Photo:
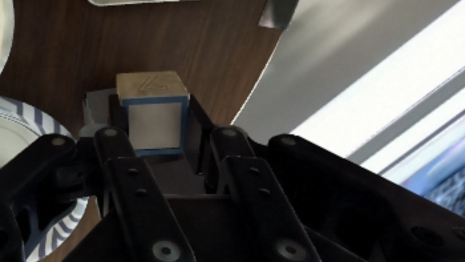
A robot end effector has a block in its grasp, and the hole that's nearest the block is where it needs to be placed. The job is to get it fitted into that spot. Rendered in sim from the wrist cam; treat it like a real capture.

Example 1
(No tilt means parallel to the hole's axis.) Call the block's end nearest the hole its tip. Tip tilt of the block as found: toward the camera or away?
As found, the tip is tilted 15.5° toward the camera.
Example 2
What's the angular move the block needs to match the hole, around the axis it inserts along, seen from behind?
9.3 degrees counterclockwise
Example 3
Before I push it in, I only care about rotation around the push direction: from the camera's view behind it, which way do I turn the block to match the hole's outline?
Counterclockwise
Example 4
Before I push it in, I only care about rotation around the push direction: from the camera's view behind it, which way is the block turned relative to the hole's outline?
Clockwise
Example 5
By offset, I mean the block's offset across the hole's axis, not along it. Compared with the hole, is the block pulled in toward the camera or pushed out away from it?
Pulled in
